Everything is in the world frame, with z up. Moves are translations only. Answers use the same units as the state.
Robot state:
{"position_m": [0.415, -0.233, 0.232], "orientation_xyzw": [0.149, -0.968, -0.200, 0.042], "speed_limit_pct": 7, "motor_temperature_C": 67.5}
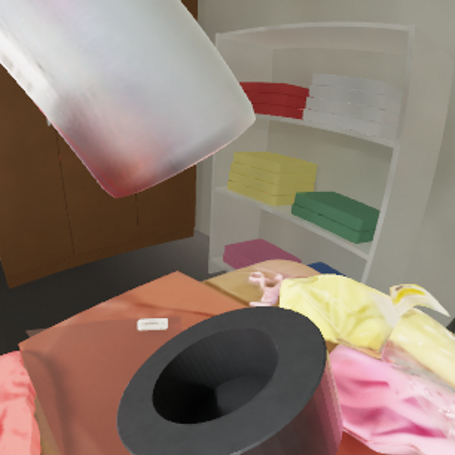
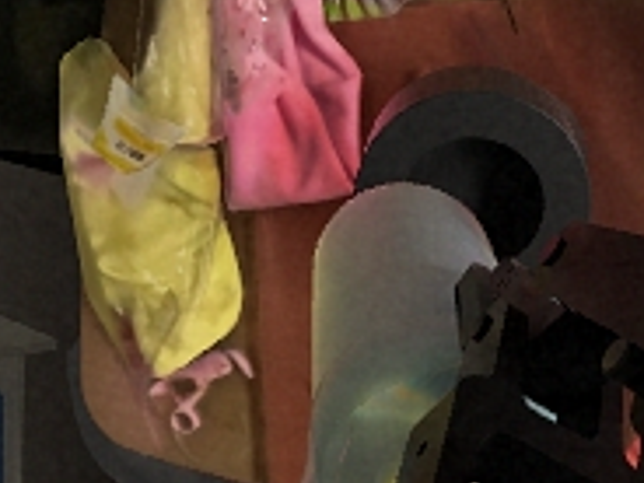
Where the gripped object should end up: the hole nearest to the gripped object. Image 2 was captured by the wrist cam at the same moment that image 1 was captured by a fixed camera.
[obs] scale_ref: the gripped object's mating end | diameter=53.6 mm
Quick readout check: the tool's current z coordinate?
0.232
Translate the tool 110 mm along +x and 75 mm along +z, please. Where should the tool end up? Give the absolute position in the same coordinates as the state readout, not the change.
[0.525, -0.233, 0.307]
